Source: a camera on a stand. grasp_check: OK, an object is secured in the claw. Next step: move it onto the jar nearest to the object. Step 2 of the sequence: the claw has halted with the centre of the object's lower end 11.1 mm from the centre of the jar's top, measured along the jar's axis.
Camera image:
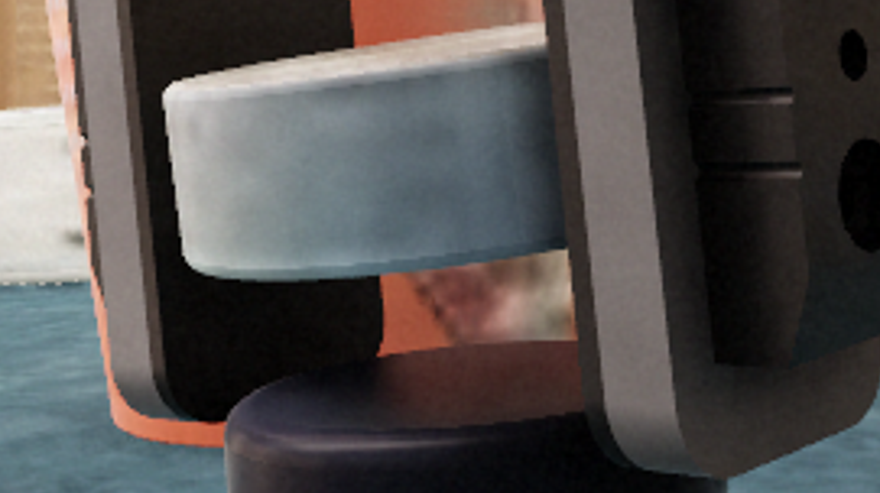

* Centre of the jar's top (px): (469, 380)
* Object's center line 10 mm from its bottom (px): (453, 78)
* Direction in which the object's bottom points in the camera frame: [0.14, 0.99, -0.05]
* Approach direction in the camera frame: [0.08, 0.99, -0.09]
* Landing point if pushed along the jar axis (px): (486, 381)
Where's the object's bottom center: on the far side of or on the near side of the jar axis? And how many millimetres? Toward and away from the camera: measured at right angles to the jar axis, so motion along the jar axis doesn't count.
Near side, 1.0 mm
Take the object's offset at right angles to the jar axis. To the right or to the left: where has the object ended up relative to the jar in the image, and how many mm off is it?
To the right, 1.1 mm
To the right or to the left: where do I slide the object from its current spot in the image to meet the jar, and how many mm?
To the left, 1.1 mm
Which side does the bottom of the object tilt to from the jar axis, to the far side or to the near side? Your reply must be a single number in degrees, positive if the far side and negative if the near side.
2.1
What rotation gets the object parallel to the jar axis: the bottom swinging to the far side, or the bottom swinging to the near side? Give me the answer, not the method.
Near side
